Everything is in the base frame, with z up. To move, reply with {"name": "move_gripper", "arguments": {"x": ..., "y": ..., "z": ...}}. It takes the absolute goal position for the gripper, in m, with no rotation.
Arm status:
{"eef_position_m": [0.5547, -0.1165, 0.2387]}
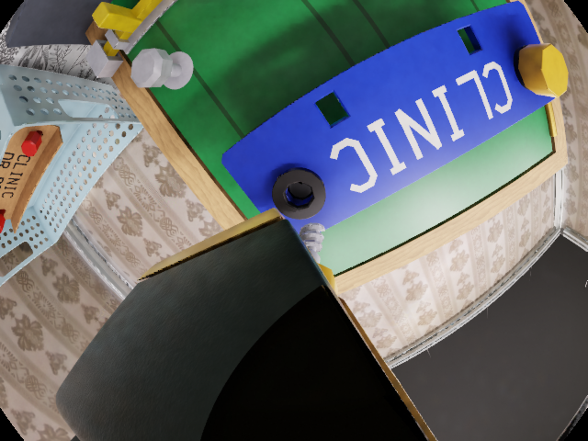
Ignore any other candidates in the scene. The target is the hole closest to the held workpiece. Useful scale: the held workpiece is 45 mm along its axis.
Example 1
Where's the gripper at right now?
[0.5547, -0.1165, 0.2387]
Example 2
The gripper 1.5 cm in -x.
{"name": "move_gripper", "arguments": {"x": 0.5397, "y": -0.1165, "z": 0.2387}}
